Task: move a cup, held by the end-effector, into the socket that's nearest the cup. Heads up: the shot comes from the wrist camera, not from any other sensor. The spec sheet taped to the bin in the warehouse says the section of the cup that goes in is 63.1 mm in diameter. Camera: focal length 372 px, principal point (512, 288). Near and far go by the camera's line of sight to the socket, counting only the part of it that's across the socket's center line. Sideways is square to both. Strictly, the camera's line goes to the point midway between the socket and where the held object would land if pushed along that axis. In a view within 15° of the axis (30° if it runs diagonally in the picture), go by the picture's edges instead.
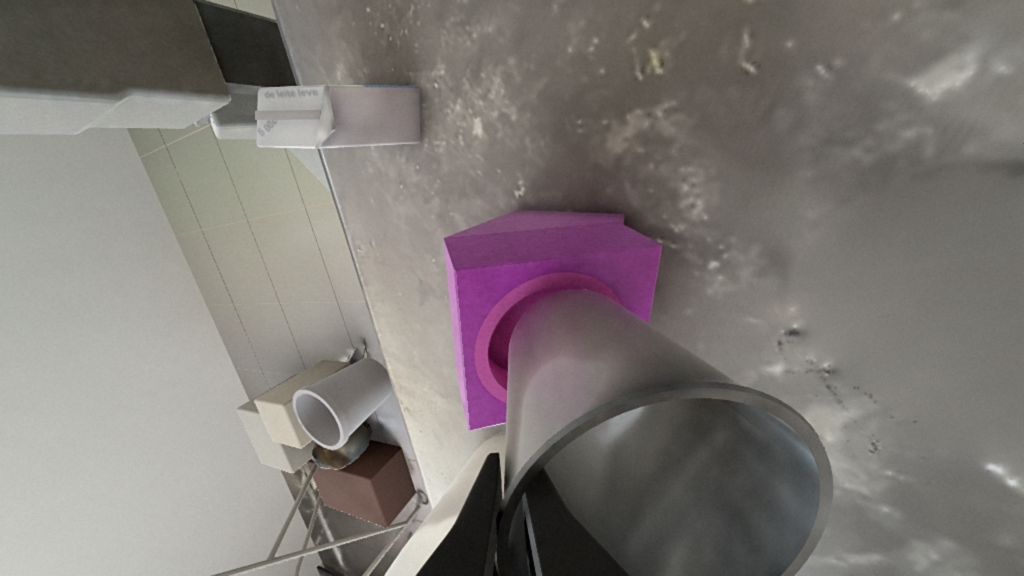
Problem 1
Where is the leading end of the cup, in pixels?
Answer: (569, 345)
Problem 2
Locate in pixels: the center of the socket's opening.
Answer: (553, 346)
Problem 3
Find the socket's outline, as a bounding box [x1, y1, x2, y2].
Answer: [487, 285, 613, 398]
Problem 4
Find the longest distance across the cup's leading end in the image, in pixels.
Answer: 120 px
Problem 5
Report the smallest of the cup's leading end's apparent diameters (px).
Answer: 105 px
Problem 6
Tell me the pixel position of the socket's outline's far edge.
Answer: (580, 385)
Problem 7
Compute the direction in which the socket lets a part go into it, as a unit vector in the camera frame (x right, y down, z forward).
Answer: [-0.26, -0.42, 0.87]
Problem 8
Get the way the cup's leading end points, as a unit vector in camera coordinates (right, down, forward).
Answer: [-0.09, -0.31, 0.95]
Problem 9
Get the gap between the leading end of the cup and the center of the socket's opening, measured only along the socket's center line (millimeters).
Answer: 9.6 mm
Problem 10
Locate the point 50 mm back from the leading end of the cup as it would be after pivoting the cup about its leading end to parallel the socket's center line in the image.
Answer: (624, 421)
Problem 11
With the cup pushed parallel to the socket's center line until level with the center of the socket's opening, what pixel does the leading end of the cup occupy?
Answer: (562, 334)
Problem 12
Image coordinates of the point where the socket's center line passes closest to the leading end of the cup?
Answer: (560, 356)
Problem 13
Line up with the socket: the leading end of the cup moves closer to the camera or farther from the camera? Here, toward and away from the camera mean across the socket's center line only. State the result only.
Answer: Farther
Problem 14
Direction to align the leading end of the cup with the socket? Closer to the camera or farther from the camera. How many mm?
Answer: Farther, 2.7 mm
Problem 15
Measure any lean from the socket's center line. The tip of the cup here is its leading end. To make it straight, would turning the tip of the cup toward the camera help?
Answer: Yes
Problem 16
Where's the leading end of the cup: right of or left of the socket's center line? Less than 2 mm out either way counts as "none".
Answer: Right
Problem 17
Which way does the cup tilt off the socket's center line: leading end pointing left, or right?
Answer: Right
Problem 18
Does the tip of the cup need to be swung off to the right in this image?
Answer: No.
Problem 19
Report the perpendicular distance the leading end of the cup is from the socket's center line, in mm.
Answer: 7.5 mm
